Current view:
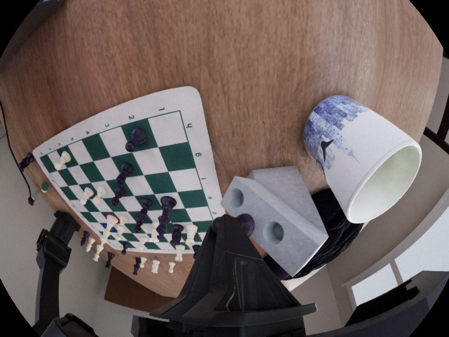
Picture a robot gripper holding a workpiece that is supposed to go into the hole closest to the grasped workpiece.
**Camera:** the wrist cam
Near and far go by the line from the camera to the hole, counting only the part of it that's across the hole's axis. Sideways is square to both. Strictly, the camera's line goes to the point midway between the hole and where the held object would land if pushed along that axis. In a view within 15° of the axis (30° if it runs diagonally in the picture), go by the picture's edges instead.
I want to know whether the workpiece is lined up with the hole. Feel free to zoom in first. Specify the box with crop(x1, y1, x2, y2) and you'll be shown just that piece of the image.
crop(200, 160, 310, 270)
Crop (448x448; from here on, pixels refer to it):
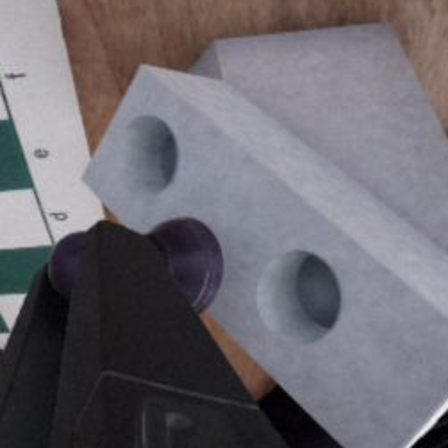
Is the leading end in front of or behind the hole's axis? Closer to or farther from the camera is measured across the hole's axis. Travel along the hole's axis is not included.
Behind
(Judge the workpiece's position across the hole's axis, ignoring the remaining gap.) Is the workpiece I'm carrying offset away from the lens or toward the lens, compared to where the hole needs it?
It's offset away from the lens.
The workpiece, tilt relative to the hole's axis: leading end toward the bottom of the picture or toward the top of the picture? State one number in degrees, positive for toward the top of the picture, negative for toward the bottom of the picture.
-5
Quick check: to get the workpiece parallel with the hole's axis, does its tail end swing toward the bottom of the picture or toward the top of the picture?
Down
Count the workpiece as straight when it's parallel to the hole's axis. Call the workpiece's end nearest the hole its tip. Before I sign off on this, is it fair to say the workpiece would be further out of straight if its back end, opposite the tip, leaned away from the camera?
Yes
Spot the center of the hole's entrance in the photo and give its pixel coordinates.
(297, 297)
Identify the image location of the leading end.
(183, 267)
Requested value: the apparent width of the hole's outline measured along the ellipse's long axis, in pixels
95 px
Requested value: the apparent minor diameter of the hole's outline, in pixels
84 px
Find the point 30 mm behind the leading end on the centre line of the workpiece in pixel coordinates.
(63, 265)
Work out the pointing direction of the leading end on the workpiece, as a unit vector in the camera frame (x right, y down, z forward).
[0.74, 0.24, 0.63]
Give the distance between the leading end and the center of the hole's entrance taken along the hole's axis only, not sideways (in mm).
26.5 mm
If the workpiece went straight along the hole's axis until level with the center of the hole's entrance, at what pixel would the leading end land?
(255, 257)
